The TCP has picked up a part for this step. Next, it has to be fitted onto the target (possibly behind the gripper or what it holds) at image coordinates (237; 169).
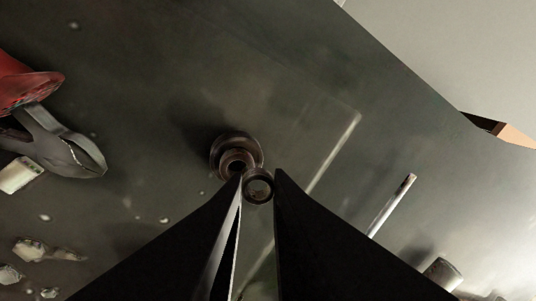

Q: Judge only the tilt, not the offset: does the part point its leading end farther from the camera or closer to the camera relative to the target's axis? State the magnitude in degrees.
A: farther, 6°
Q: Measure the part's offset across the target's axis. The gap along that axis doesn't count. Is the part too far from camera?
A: Yes
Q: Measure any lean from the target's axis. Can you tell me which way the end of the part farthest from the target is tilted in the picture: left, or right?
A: Left
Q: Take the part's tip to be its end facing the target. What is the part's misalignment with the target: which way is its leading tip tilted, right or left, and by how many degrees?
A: Right, 7 degrees
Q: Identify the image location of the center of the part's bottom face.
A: (257, 181)
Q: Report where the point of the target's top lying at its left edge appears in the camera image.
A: (219, 173)
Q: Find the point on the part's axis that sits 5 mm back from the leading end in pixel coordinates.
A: (257, 186)
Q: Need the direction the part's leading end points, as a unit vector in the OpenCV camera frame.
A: [-0.04, -0.33, 0.94]
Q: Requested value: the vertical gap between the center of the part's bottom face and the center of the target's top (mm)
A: 12.7 mm
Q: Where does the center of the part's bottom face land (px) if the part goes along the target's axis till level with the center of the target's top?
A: (254, 169)
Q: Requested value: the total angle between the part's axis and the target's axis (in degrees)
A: 10°
